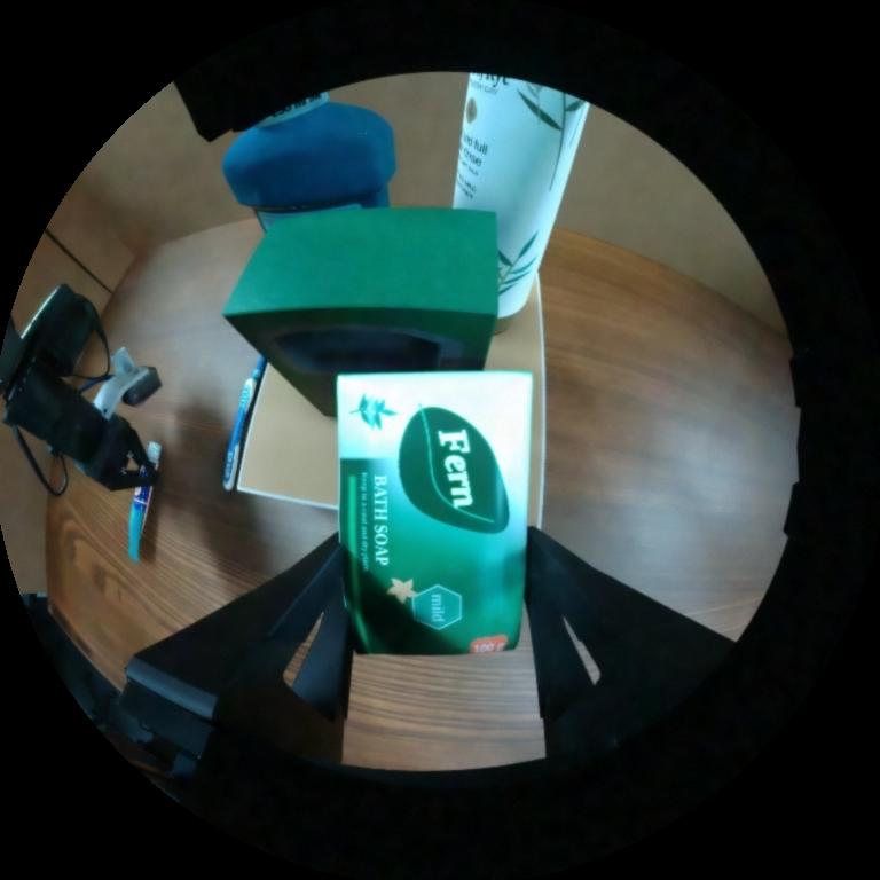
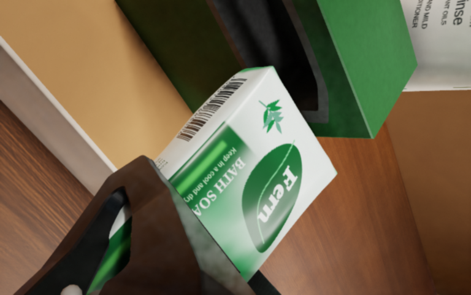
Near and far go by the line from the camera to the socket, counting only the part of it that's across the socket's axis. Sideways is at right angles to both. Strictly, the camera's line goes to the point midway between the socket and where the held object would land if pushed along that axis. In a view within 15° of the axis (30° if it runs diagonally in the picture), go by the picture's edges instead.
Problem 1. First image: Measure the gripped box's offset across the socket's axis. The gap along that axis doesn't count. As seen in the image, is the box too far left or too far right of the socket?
Too far right

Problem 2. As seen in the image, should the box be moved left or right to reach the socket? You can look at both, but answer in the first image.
Left

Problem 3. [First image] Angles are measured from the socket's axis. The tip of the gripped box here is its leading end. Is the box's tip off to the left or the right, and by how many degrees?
The left, 8°

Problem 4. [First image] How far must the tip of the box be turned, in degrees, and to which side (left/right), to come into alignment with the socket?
8 degrees, right

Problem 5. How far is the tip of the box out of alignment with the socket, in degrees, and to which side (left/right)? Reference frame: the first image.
8 degrees, left

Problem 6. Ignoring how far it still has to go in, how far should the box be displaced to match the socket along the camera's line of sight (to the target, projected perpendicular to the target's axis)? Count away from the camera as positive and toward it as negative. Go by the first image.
+8.0 mm

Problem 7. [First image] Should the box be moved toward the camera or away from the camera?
away from the camera

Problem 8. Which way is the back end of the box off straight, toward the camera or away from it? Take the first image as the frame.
Away from the camera, by 11°.
